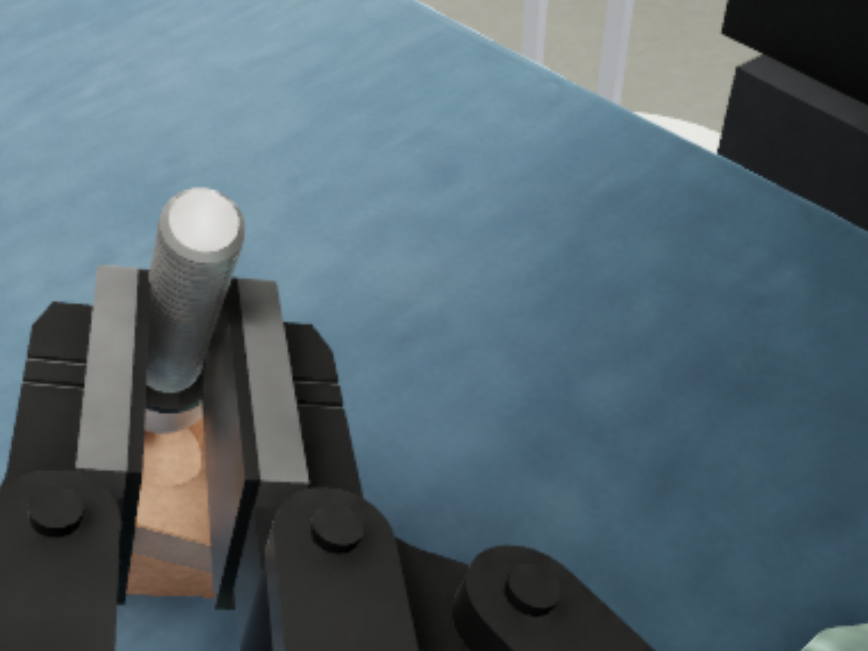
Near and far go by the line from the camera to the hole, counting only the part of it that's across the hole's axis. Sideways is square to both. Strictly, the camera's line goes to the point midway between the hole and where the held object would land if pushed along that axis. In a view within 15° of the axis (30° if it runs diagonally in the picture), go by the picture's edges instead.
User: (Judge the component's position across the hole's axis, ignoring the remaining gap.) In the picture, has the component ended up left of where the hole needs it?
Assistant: Yes

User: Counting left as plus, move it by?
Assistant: -3.9 mm

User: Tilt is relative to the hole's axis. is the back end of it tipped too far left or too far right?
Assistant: left
